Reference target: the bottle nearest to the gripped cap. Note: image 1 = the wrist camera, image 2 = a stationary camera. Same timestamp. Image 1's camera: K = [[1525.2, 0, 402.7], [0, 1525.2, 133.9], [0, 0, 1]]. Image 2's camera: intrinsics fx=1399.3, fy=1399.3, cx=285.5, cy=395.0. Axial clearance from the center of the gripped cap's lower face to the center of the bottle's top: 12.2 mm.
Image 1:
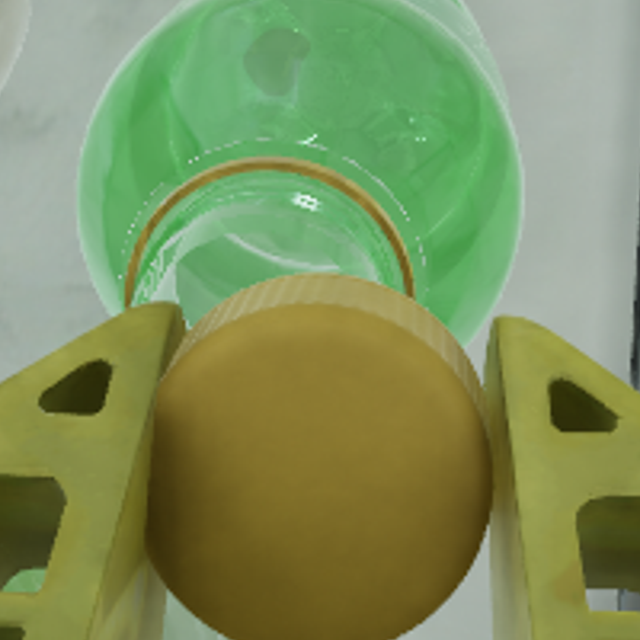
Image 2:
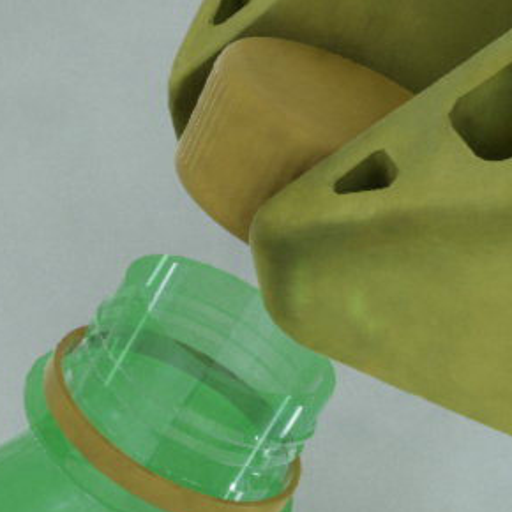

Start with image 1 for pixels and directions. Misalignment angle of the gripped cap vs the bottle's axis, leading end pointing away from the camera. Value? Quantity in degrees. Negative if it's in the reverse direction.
6

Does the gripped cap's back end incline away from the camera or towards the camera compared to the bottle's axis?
Towards

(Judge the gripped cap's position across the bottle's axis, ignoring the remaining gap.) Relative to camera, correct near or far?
Near

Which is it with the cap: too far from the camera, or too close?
Too far from the camera, 3 mm.
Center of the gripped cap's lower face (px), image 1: (319, 440)
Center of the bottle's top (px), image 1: (257, 341)
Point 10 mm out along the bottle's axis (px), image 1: (246, 378)
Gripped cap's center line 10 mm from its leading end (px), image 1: (312, 477)
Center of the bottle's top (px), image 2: (233, 327)
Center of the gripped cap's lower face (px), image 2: (305, 210)
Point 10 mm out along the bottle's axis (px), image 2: (280, 250)
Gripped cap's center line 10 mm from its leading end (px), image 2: (346, 128)
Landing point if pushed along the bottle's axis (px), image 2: (249, 301)
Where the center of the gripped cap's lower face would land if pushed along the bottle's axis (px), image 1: (327, 390)
